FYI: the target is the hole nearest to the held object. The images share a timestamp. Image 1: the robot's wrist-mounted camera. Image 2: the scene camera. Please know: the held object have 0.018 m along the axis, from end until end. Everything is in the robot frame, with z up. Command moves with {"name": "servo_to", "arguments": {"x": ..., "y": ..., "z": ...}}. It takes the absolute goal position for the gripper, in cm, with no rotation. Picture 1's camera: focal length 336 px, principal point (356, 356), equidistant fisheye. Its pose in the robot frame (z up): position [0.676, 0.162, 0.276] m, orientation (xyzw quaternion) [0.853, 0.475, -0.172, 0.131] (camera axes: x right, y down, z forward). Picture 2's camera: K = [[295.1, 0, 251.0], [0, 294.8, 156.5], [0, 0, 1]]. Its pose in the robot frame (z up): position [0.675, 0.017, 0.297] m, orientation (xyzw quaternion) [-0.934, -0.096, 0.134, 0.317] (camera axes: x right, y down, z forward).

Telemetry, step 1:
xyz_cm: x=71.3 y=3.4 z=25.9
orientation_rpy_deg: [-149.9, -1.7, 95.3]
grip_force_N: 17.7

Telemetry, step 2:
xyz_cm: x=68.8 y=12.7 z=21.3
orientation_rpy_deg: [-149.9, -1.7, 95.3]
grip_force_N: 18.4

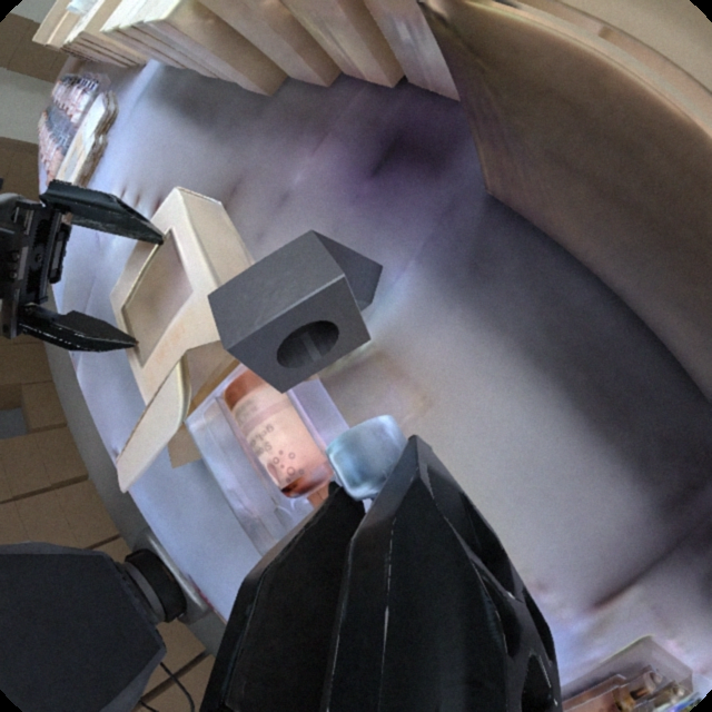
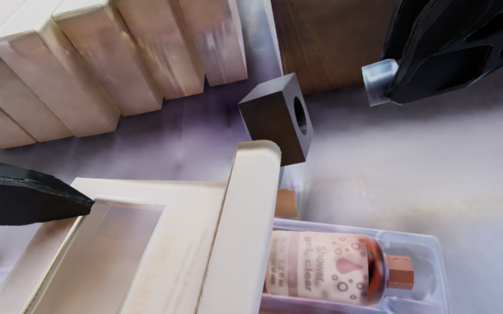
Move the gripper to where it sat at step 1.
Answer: {"name": "servo_to", "arguments": {"x": 71.3, "y": 3.4, "z": 25.9}}
